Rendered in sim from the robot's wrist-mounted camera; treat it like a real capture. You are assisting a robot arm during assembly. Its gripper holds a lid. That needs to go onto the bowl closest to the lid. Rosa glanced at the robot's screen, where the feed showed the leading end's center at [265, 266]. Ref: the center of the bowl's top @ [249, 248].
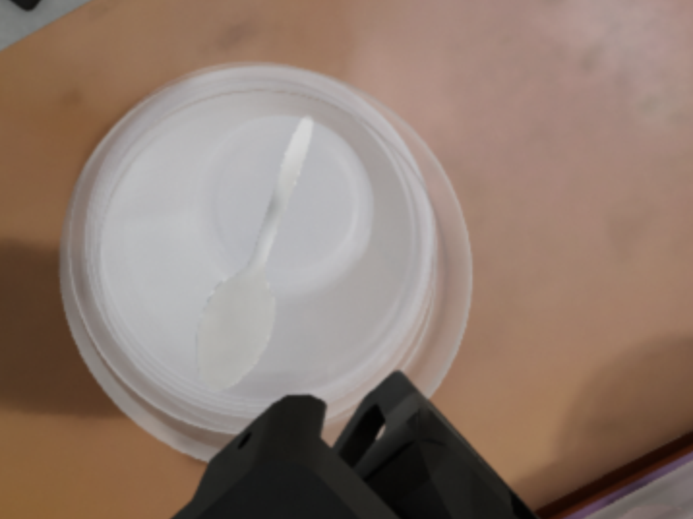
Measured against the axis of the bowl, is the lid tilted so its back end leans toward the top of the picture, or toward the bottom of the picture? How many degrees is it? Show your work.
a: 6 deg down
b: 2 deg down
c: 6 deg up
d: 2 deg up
Leading end at [265, 266]
10 mm back along its center line: [258, 280]
If it were straight, that would be at [259, 276]
The difference has a component of 4.0 px toward the bottom of the picture
At about 3.61 px/mm, that's 4.0 / 3.61 = 1.1 mm
Its back end leans asin(1.1 / 10) = 6° that way, so its leading end points toward the top of the picture
=> a

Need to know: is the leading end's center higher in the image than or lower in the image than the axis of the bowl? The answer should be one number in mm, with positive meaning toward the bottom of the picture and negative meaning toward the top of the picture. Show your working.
Leading end at [265, 266], bowl at [249, 248]
Gap along the axis ≈ 9.8 mm
Pushed straight on, it lands at [270, 257]
Its miss has a component of 9.2 px toward the bottom of the picture
Scale that way ≈ 3.22 px/mm
Offset = 9.2 / 3.22 = 2.9 mm
=> 2.9

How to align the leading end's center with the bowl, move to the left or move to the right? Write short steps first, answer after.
Leading end at [265, 266], bowl at [249, 248]
Gap along the axis ≈ 9.8 mm
Pushed straight on, it lands at [270, 257]
Its miss has a component of 21.4 px to the right
Scale that way ≈ 3.18 px/mm
Offset = 21.4 / 3.18 = 6.7 mm
=> Left

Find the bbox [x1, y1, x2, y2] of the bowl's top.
[66, 62, 435, 437]

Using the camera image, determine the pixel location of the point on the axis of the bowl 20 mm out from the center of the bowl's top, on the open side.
[235, 266]

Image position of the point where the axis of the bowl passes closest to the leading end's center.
[243, 256]
